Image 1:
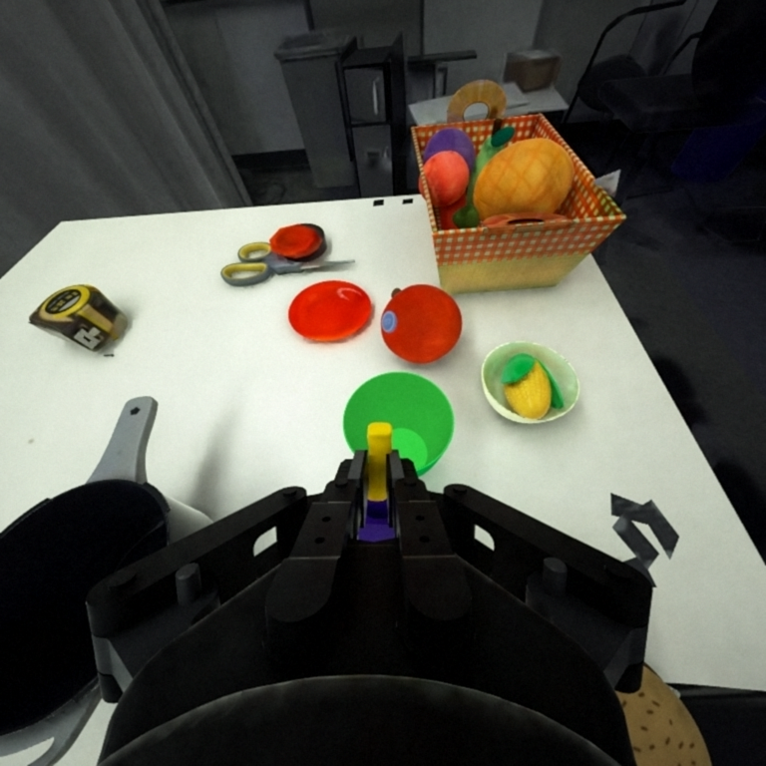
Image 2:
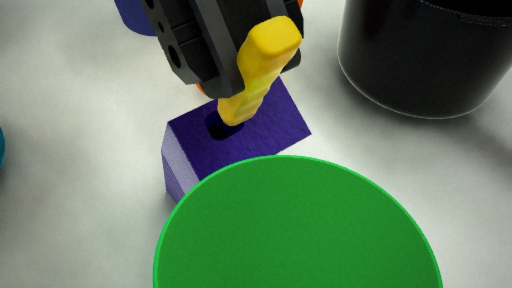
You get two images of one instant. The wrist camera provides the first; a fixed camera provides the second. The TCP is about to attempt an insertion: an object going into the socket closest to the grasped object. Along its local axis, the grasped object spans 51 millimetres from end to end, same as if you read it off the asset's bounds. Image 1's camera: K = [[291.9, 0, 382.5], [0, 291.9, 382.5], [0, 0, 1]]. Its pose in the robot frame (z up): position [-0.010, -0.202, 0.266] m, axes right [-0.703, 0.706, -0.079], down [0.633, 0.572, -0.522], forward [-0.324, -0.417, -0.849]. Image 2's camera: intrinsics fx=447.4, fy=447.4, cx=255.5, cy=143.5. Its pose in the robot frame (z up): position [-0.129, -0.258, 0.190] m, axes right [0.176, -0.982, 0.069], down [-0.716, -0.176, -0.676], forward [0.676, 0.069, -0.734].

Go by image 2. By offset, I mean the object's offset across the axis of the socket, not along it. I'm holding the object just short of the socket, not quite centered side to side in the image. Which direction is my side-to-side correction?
Leftward.
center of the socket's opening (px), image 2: [224, 122]
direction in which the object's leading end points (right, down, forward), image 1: [-0.04, 0.85, 0.53]
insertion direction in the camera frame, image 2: [-0.25, 0.19, 0.95]
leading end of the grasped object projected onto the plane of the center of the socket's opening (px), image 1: [375, 510]
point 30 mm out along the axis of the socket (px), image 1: [381, 474]
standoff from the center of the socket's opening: 13.3 mm
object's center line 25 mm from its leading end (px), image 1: [378, 465]
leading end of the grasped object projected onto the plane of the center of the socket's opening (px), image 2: [228, 120]
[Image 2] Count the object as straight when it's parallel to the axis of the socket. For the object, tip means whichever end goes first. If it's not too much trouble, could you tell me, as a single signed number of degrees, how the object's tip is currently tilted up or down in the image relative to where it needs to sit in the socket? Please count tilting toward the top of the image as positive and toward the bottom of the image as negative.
-5°
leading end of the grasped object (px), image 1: [376, 495]
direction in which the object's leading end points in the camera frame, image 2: [-0.23, 0.28, 0.93]
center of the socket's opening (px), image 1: [378, 510]
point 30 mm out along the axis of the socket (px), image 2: [242, 98]
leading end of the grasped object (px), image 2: [235, 111]
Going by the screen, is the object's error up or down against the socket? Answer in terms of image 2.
The error is up on the screen.
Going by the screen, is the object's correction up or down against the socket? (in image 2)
The correction is down on the screen.
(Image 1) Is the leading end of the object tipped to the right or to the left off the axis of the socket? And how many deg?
1° right
